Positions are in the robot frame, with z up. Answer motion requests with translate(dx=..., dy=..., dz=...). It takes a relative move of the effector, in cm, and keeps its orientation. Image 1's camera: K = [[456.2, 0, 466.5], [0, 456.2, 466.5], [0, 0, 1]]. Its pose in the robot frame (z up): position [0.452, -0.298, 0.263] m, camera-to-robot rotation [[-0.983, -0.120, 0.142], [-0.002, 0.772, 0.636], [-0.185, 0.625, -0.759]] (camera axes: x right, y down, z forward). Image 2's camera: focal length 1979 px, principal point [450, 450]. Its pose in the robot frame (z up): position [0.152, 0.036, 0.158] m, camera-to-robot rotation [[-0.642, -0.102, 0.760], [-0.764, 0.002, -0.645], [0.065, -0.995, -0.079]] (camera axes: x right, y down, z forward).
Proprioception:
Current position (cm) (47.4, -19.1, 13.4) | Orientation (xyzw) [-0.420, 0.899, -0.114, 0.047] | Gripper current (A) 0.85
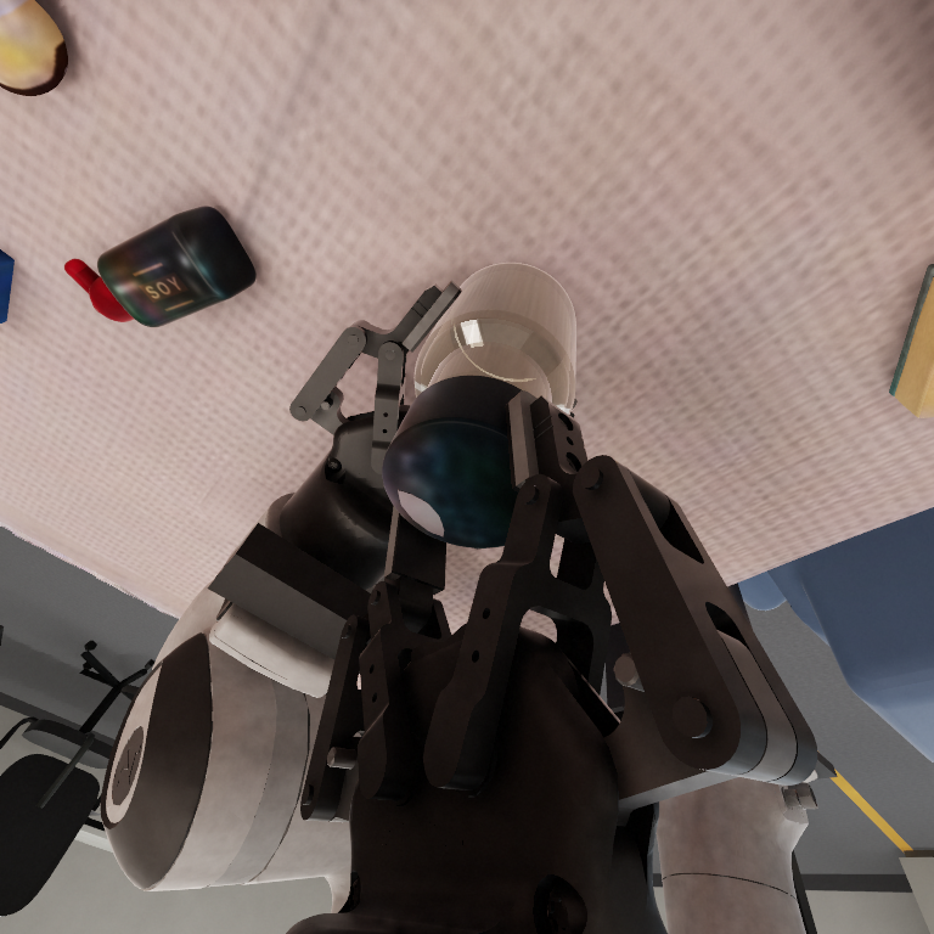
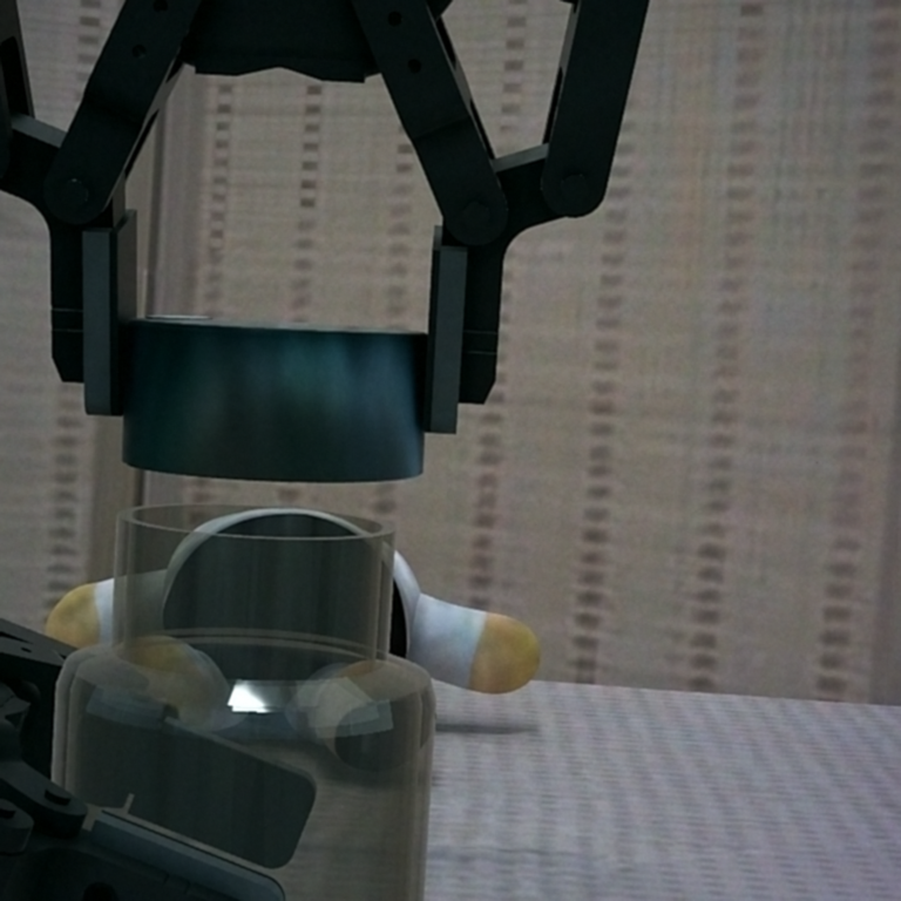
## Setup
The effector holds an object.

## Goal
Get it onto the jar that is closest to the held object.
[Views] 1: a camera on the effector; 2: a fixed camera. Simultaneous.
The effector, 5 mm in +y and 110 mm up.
translate(dx=0.0, dy=0.5, dz=11.0)
